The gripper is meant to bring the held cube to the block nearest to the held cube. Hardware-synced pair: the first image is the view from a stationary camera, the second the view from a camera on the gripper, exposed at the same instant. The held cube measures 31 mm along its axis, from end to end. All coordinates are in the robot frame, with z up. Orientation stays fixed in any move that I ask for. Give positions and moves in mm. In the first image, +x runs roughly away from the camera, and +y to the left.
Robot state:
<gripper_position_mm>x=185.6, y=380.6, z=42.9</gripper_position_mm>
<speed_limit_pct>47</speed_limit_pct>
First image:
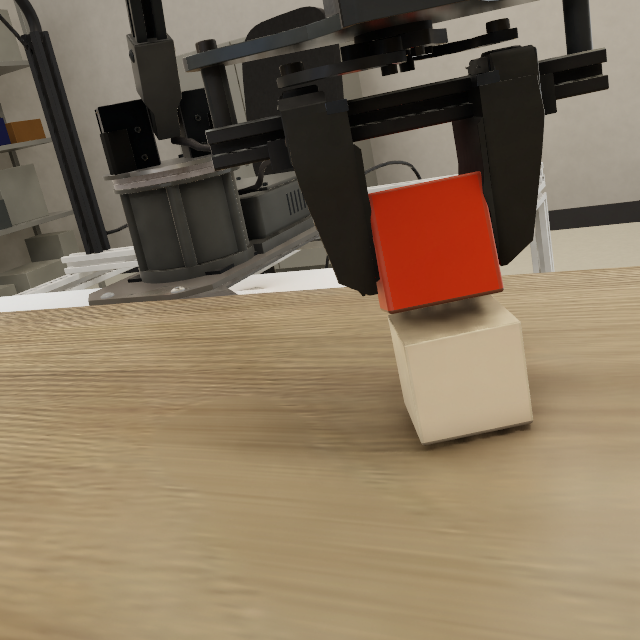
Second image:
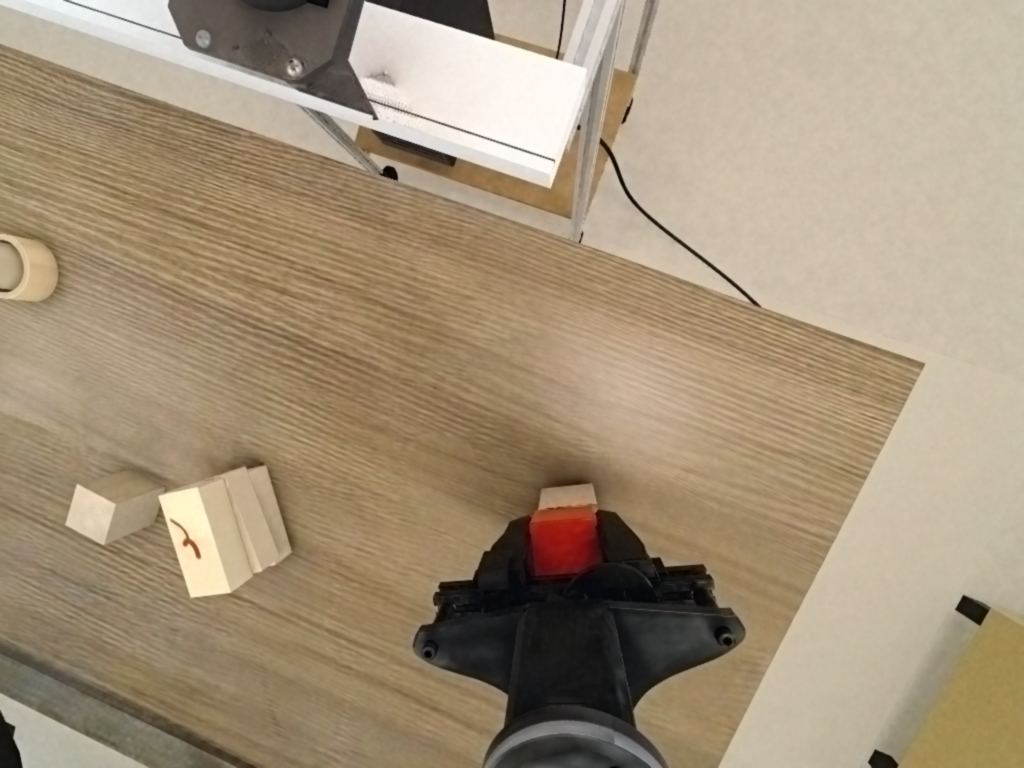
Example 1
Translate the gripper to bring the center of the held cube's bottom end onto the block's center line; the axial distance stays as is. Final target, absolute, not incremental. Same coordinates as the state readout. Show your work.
Now at x=185.6, y=380.6, z=42.9
Move by x=-0.2, y=-2.2, z=0.0
x: 185.6 - 0.2 = 185.4
y: 380.6 - 2.2 = 378.4
z: 42.9 + 0.0 = 42.9
Answer: x=185.4, y=378.4, z=42.9
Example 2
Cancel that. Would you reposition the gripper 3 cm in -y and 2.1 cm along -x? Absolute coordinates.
x=164.6, y=350.6, z=42.9
